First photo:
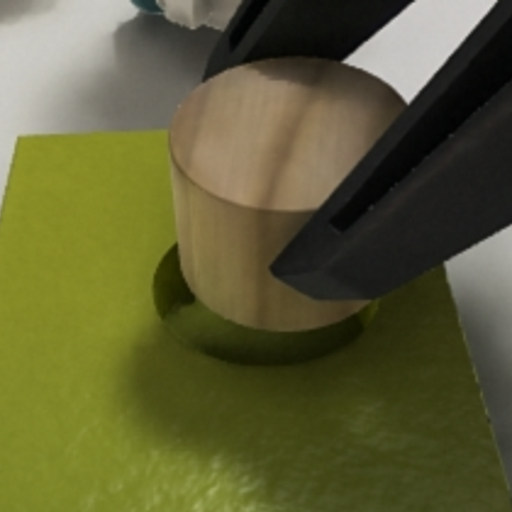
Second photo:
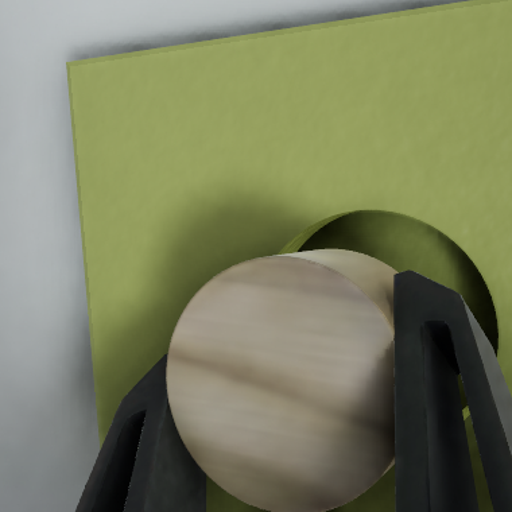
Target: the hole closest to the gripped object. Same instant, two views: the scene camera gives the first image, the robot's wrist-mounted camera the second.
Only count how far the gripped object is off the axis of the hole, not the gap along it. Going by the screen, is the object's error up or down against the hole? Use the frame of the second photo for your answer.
The error is down on the screen.
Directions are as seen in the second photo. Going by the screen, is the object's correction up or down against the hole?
The correction is up on the screen.
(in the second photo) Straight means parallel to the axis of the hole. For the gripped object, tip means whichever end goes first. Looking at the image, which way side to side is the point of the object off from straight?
Right
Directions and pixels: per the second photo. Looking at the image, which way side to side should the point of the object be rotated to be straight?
Left
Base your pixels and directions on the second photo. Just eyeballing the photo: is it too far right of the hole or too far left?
It's too far left.
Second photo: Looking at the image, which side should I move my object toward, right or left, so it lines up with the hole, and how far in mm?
Right, 3 mm
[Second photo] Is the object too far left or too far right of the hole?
left
